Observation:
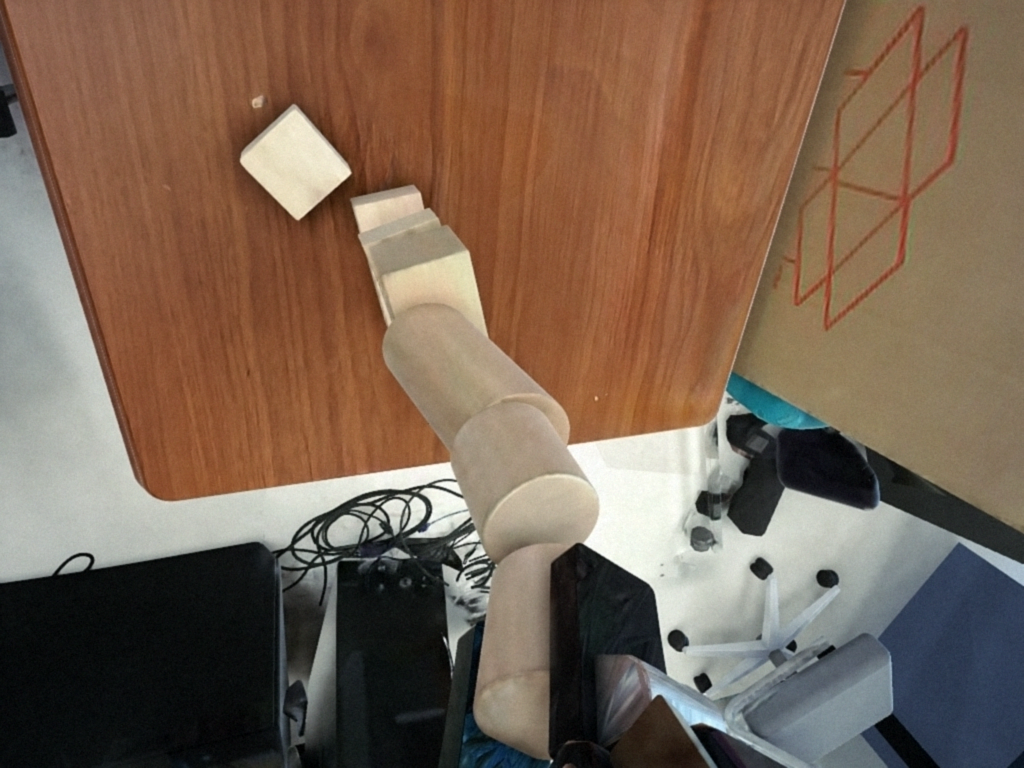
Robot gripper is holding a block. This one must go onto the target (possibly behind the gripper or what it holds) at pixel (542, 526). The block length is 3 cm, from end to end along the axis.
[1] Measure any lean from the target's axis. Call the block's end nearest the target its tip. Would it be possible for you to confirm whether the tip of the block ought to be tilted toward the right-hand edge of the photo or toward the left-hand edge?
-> It ought to be tilted toward the left-hand edge.
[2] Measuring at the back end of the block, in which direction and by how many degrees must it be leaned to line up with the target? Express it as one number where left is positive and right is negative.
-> -22°
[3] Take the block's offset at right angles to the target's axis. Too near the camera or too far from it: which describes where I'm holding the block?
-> Too far from it.
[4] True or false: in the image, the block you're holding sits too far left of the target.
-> True
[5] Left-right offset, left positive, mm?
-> 3.6 mm
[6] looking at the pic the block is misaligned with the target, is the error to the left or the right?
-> to the left
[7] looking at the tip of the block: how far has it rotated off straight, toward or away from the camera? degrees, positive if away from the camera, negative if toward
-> +9°
